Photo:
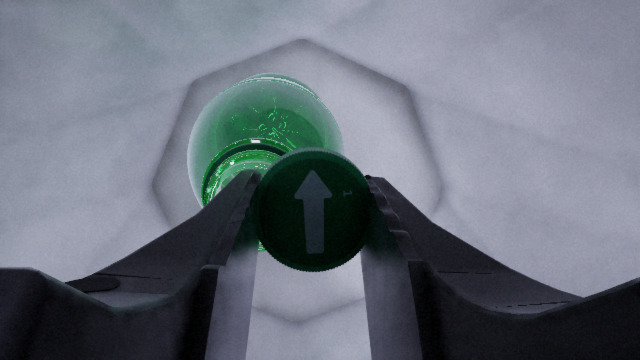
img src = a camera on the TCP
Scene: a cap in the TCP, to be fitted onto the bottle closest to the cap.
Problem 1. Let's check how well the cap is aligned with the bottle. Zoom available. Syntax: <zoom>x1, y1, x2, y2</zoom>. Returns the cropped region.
<zoom>140, 50, 450, 360</zoom>
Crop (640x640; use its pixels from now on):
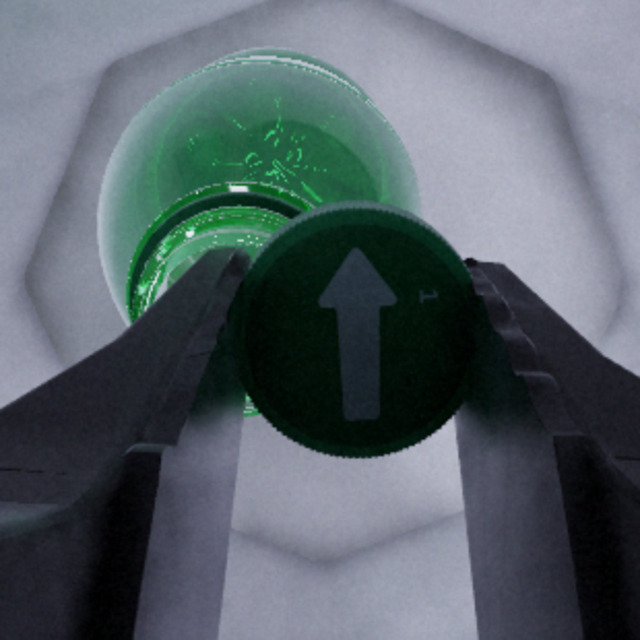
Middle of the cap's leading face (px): [356, 319]
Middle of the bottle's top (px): [235, 327]
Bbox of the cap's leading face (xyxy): [236, 200, 475, 436]
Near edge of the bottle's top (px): [240, 232]
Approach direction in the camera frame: [-0.05, -0.22, 0.97]
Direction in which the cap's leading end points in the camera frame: [-0.03, -0.11, 0.99]
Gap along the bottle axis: 0.004 m
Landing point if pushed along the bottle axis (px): [355, 311]
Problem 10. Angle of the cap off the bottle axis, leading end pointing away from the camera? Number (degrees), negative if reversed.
+6
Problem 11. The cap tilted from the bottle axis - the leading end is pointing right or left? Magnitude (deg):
Right, 1 degree
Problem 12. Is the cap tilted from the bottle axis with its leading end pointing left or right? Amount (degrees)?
Right, 1 degree
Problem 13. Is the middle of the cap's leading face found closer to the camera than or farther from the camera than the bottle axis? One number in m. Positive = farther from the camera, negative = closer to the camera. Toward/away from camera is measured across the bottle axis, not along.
-0.003
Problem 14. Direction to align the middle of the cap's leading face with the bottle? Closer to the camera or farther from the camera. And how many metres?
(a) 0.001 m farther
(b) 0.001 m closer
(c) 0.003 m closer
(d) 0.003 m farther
d
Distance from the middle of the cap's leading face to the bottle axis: 0.016 m
